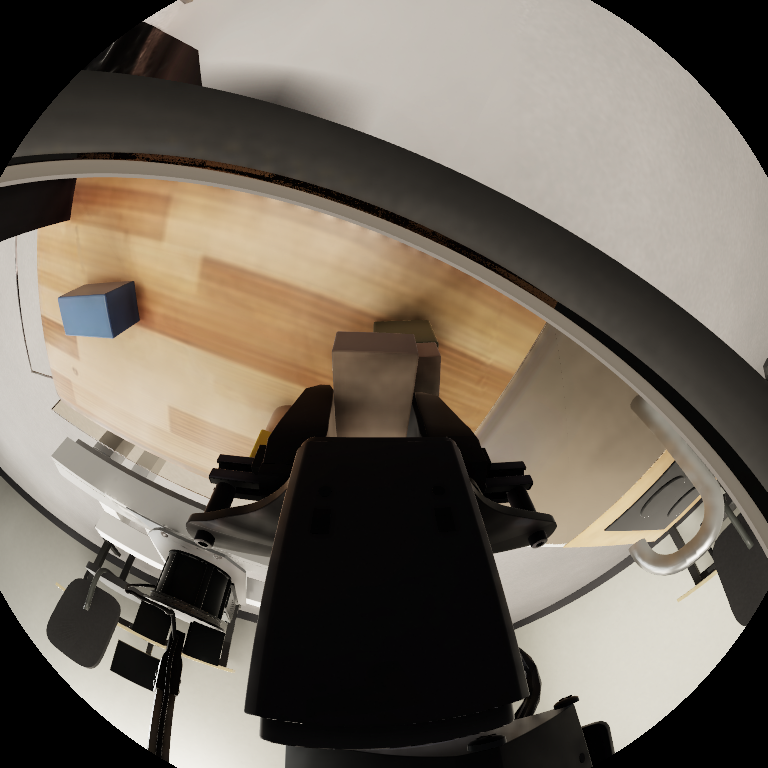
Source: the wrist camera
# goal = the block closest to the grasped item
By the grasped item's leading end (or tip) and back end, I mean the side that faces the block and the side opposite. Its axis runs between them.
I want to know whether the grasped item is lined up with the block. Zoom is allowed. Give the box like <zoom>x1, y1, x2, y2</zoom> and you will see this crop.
<zoom>250, 270, 480, 500</zoom>
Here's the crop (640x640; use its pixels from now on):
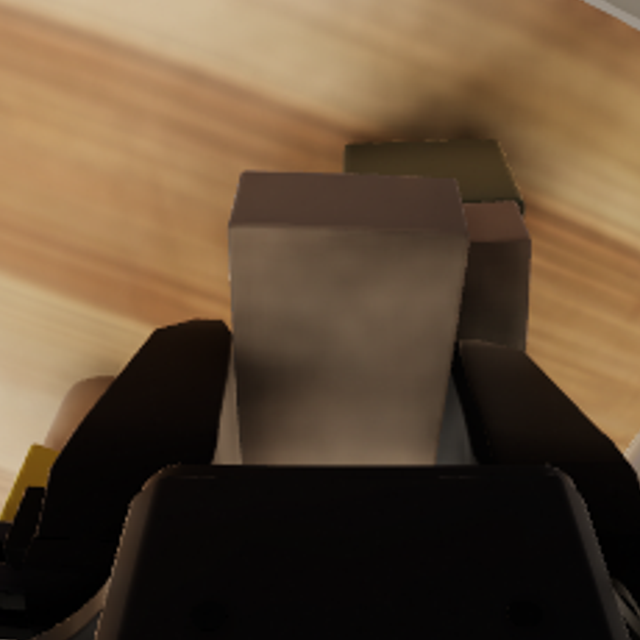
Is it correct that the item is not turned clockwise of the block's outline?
No
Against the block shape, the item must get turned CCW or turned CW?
CCW
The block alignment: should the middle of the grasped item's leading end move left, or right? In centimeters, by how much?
Right, 1.5 cm
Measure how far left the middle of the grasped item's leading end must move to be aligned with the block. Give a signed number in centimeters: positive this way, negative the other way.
-1.5
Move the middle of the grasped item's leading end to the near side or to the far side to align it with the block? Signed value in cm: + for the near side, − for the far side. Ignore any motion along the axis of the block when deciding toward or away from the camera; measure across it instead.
0.0
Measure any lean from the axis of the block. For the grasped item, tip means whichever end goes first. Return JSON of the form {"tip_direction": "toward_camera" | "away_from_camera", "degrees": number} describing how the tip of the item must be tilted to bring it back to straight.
{"tip_direction": "away_from_camera", "degrees": 5}
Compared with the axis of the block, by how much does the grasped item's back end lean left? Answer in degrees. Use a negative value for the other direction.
-1
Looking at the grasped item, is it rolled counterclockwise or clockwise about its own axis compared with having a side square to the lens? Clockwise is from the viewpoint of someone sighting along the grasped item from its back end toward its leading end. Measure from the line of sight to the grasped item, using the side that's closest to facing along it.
Clockwise
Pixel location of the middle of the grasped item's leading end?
(340, 350)
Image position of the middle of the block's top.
(435, 330)
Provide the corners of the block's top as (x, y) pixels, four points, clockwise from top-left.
(331, 248), (535, 238), (525, 401), (345, 411)
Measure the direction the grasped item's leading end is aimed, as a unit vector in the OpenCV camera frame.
[-0.03, -0.59, 0.80]
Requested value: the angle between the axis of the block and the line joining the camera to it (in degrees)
33°
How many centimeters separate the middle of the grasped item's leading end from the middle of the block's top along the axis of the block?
0.4 cm
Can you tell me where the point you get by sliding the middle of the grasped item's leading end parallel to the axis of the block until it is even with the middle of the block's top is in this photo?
(341, 337)
